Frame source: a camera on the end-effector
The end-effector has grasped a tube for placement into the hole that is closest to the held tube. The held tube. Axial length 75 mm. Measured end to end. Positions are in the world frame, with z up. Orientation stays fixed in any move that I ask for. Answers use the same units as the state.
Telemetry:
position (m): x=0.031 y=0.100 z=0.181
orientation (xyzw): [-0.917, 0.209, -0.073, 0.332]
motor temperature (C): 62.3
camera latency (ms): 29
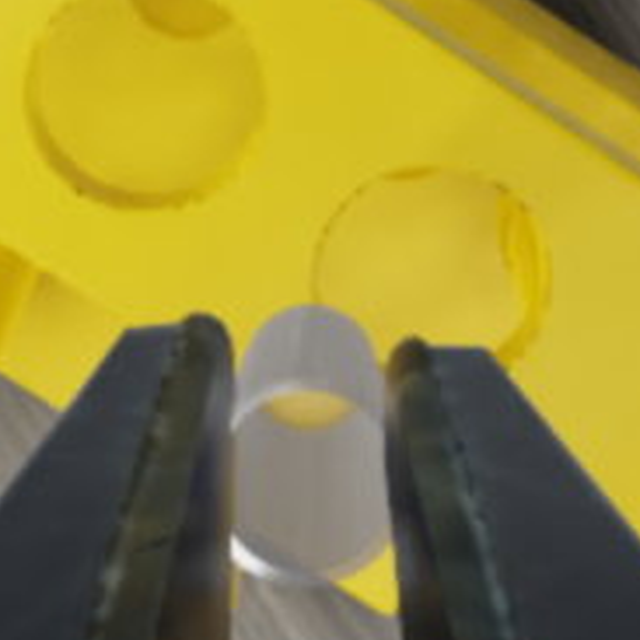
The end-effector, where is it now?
x=0.031 y=0.100 z=0.181
